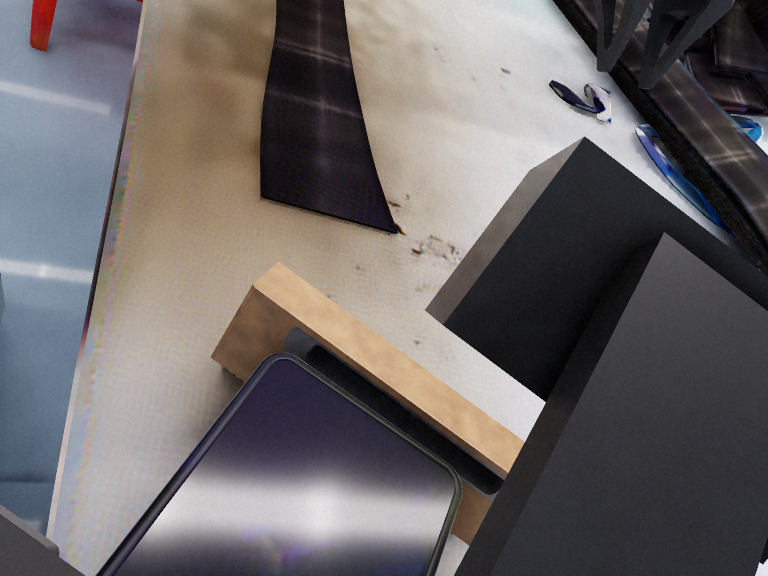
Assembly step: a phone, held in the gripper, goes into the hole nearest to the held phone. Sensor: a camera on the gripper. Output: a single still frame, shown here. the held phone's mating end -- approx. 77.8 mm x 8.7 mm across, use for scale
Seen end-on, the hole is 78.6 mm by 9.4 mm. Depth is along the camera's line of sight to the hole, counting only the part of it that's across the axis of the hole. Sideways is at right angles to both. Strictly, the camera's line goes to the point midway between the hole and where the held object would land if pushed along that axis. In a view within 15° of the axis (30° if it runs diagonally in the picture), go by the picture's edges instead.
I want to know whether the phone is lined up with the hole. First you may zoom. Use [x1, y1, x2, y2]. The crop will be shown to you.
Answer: [170, 166, 580, 576]
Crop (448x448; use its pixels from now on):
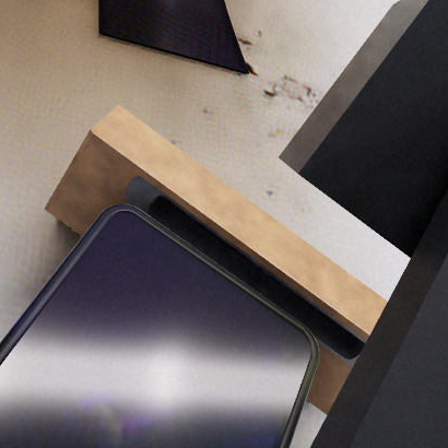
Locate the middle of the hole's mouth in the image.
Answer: [255, 278]
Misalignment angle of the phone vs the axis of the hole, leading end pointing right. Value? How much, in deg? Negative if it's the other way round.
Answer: 1
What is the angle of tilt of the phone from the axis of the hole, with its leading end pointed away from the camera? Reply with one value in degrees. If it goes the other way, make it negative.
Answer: -13
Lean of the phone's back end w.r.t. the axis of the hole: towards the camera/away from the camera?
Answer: away
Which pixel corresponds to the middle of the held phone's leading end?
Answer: [218, 271]
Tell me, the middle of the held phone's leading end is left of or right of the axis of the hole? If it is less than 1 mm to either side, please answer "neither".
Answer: left
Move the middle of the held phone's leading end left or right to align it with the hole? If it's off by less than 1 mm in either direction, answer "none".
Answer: right
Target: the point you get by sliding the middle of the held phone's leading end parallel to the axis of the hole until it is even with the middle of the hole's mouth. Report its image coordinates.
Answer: [221, 266]
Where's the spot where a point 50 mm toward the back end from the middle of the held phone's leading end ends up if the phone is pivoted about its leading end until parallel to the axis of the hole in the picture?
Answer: [152, 395]
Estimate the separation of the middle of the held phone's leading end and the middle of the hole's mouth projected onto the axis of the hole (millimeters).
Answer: 2.9 mm
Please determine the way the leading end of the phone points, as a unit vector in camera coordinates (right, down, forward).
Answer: [0.37, -0.58, 0.73]
